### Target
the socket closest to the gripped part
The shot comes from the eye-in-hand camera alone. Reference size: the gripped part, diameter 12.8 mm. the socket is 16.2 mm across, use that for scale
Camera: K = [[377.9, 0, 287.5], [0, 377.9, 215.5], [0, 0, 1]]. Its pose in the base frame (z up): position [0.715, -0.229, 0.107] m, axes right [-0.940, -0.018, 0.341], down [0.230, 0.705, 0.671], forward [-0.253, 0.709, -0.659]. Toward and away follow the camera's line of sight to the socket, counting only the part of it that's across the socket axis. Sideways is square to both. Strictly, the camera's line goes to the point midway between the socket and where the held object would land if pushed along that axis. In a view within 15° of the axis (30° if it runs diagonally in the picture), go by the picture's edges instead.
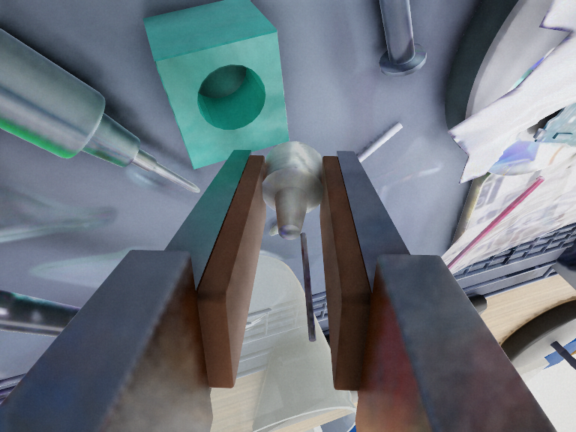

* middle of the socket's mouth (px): [232, 99]
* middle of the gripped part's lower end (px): [294, 166]
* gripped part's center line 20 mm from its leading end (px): [289, 233]
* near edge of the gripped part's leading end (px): [283, 142]
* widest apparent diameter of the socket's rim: 70 px
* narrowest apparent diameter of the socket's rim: 64 px
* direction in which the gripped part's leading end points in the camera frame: [0.06, -0.71, 0.70]
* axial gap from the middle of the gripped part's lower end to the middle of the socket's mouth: 19 mm
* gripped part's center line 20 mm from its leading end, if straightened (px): [332, 229]

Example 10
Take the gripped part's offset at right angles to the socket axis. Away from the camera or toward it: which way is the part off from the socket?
away

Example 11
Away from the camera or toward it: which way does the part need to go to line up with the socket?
toward

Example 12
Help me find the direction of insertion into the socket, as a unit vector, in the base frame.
[0.00, 0.00, -1.00]

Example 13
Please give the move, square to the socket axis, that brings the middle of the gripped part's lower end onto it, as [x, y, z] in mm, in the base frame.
[8.4, -7.5, 0.0]

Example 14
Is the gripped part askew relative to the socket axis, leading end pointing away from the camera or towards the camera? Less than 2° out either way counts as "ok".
away

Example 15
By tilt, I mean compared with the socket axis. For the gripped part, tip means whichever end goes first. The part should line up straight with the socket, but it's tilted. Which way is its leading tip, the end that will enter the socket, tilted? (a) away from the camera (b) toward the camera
a

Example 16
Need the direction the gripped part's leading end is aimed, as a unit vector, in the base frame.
[-0.39, 0.00, -0.92]

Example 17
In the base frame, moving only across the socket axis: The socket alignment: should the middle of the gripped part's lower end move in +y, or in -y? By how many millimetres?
8 mm -y
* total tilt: 23°
